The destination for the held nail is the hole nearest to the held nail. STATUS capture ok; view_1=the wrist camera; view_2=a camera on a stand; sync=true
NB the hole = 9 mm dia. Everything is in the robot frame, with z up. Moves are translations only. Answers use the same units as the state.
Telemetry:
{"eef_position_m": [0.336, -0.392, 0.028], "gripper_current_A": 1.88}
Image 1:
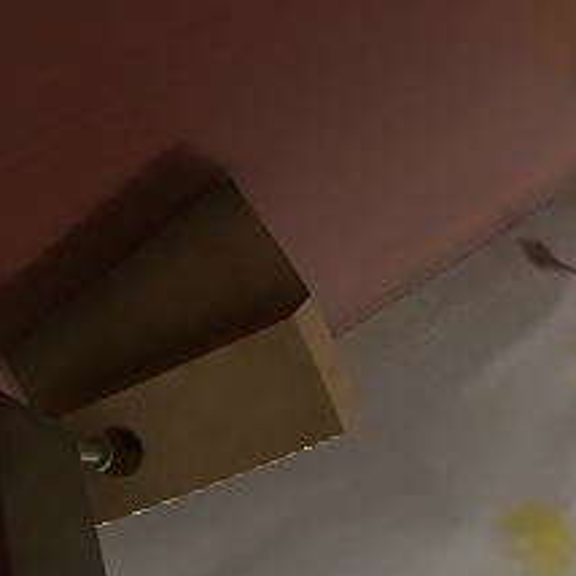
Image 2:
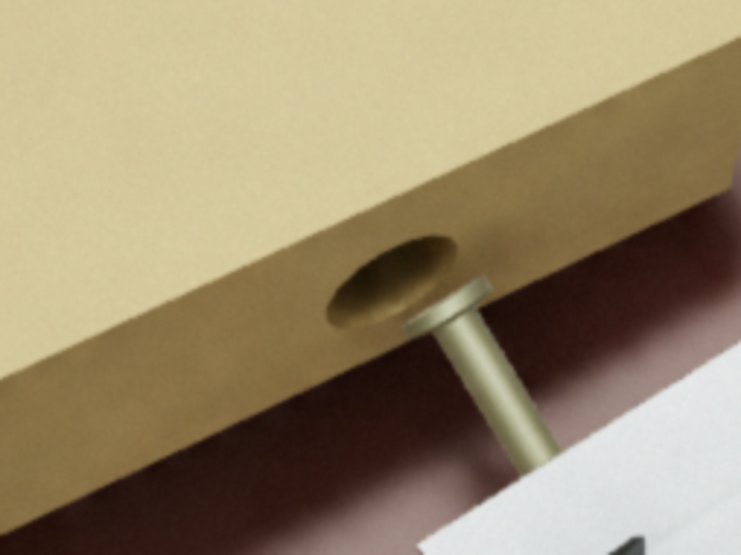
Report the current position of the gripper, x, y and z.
[0.336, -0.392, 0.028]
